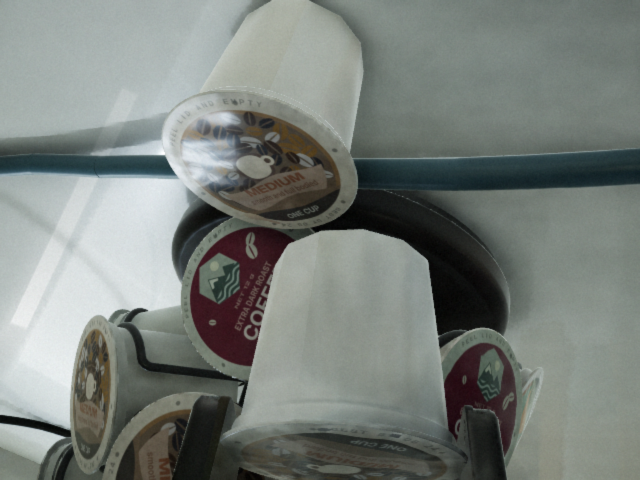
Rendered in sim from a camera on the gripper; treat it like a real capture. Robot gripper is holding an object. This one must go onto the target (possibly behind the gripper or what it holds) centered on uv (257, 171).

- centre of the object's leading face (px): (352, 270)
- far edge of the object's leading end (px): (337, 303)
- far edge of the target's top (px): (248, 225)
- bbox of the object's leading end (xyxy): [277, 227, 429, 304]
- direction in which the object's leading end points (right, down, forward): [0.08, -0.84, 0.54]
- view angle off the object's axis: 60°
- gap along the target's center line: 0.0174 m
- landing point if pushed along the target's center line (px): (366, 213)
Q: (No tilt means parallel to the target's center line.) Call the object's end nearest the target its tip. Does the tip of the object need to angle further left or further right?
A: Further right
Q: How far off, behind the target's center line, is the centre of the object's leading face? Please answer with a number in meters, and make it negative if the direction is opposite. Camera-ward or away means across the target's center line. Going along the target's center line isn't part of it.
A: 0.0032
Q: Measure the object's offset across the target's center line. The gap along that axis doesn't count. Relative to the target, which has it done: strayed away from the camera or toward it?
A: away
